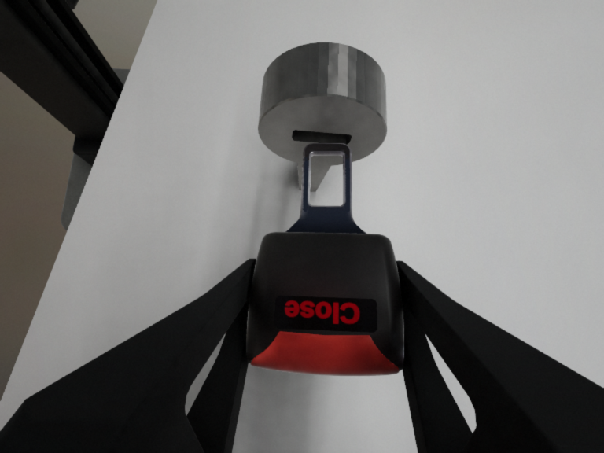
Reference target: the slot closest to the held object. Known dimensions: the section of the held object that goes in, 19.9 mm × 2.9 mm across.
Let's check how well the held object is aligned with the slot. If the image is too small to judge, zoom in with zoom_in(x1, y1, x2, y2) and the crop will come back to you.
zoom_in(210, 90, 470, 350)
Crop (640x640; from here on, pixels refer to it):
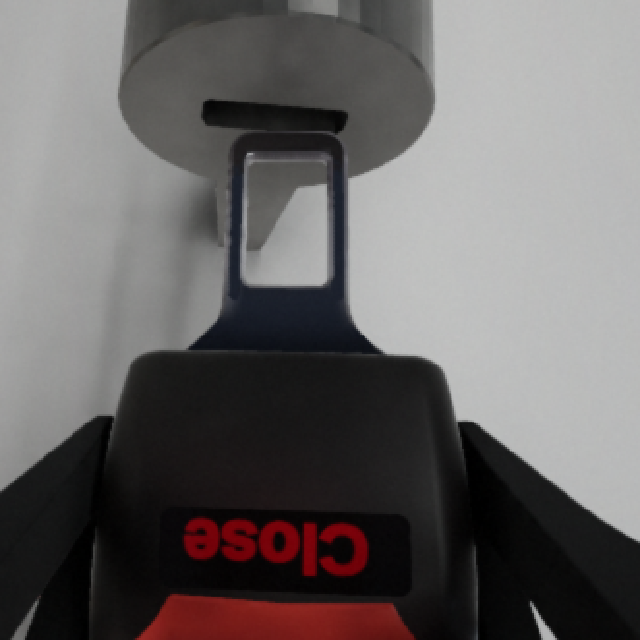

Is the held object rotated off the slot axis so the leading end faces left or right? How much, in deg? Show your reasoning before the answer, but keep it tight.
Leading end at x=288, y=134
50 mm back along its center line: x=283, y=424
If it were straight, that would be at x=278, y=426
The difference has a component of 4.1 px right
At about 6.63 px/mm, that's 4.1 / 6.63 = 0.6 mm
Its back end leans asin(0.6 / 50) = 1° that way, so its leading end points left
=> 1° left

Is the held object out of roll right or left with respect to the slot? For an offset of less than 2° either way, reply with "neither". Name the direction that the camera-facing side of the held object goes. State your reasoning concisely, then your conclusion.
Across its leading end, its midline runs from x=236, y=134 to x=341, y=134
Matched to the slot, that would run from x=236, y=130 to x=339, y=138
So it's rolled about 8° left
=> left

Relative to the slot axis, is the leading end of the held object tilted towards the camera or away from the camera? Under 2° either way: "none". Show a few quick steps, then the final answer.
Leading end at x=288, y=134
50 mm back along its center line: x=283, y=424
If it were straight, that would be at x=278, y=426
The difference has a component of 2.4 px towards the camera
At about 0.99 px/mm, that's 2.4 / 0.99 = 2.4 mm
Its back end leans asin(2.4 / 50) = 3° that way, so its leading end points away from the camera
=> away

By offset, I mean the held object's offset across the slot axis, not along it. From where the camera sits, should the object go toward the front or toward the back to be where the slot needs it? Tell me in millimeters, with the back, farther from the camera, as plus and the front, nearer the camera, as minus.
+3.5 mm

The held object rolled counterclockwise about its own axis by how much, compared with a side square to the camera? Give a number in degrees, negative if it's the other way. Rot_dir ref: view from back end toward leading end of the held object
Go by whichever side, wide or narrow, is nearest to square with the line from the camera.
0

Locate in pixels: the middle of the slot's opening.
x=274, y=118

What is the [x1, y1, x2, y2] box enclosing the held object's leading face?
[236, 129, 341, 139]

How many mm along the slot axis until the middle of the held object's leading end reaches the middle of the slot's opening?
5.1 mm

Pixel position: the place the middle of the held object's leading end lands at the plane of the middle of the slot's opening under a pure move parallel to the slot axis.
x=289, y=107

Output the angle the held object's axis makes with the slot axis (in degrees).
3
